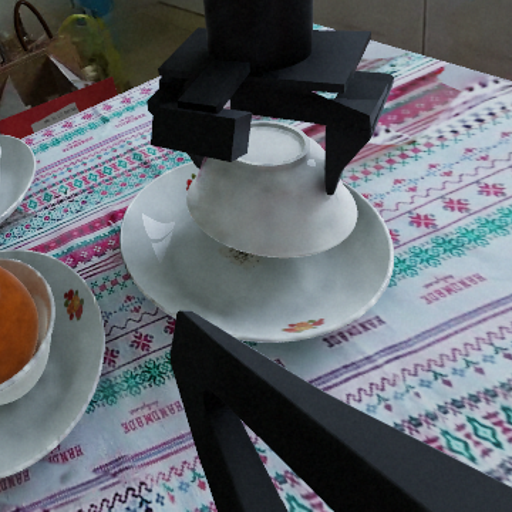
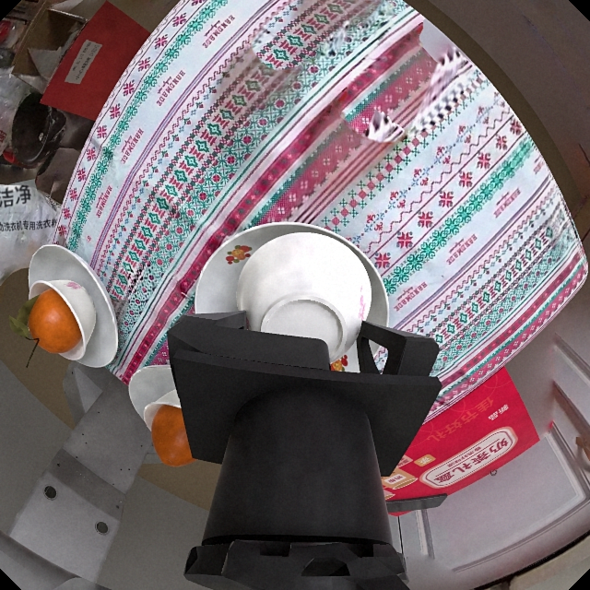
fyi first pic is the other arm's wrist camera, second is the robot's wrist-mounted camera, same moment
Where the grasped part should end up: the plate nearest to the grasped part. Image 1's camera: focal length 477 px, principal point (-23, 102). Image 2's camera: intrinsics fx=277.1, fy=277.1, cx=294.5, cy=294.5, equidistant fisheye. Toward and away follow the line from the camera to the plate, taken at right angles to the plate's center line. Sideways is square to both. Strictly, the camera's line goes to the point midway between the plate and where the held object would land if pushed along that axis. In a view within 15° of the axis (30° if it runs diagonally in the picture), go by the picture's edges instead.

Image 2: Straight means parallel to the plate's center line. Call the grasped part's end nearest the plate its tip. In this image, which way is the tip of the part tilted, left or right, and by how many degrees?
Left, 3 degrees
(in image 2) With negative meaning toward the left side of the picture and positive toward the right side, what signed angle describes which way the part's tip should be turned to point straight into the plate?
+3°
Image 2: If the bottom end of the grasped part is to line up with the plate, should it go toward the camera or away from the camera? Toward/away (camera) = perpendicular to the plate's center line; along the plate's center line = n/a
away
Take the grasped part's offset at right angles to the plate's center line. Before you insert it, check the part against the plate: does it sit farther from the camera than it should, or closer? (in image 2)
Closer
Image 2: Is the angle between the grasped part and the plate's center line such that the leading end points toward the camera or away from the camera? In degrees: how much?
away, 4°
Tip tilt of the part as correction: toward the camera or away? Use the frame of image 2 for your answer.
As correction, the tip should be tilted 4° toward the camera.
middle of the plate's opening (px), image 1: (238, 229)
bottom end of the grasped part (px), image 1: (265, 202)
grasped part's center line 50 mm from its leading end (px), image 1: (263, 149)
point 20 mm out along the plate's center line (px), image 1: (234, 210)
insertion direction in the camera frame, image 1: [0.36, 0.82, 0.44]
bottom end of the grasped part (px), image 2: (303, 299)
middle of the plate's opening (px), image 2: (288, 323)
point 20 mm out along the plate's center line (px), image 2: (285, 336)
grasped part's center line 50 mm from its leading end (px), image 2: (303, 330)
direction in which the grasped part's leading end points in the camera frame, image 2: [0.03, -0.37, 0.93]
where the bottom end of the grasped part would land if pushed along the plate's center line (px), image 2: (304, 296)
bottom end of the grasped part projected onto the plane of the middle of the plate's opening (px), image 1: (265, 208)
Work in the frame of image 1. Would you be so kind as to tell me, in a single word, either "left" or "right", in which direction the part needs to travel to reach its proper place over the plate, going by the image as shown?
left
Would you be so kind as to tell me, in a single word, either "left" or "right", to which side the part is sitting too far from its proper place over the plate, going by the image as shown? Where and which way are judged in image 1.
right
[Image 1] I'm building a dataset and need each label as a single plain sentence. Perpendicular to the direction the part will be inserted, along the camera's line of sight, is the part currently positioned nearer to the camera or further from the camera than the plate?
It is positioned further from the camera.
